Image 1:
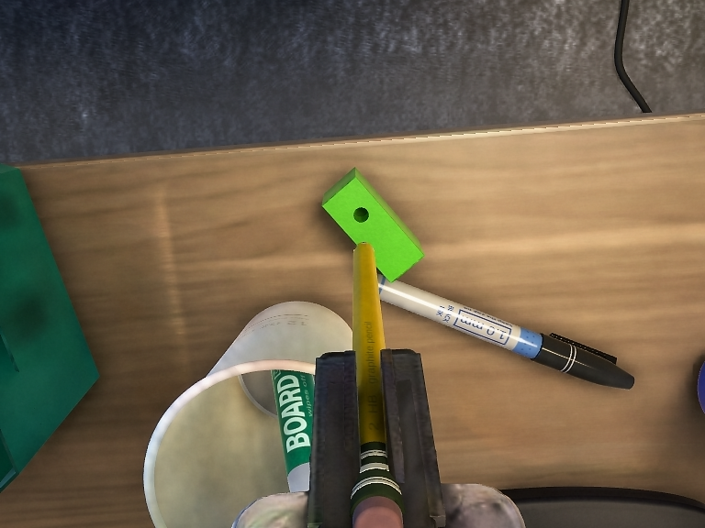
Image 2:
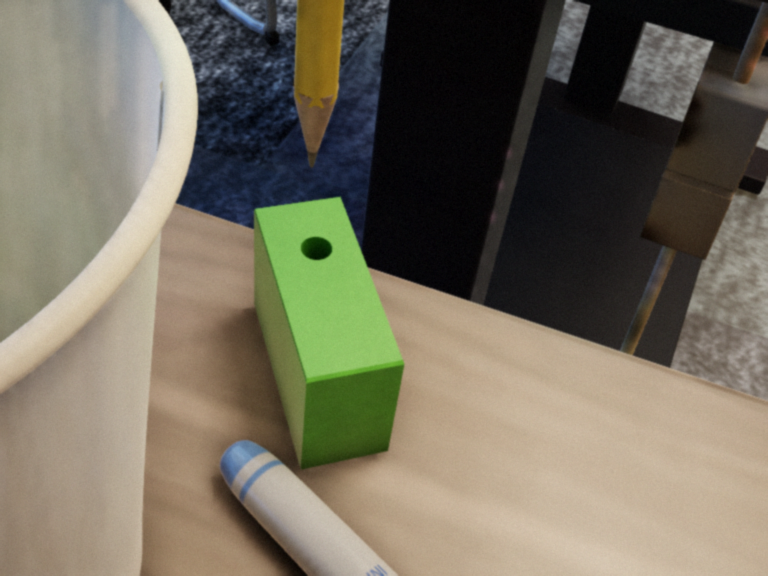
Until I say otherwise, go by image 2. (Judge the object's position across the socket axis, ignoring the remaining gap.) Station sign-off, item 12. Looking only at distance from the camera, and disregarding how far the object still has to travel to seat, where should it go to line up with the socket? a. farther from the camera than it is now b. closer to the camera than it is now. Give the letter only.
a
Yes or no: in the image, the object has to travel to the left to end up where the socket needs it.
No
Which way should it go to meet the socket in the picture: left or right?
Right
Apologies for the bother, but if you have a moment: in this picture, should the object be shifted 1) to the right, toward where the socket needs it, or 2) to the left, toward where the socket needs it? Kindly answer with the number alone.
1
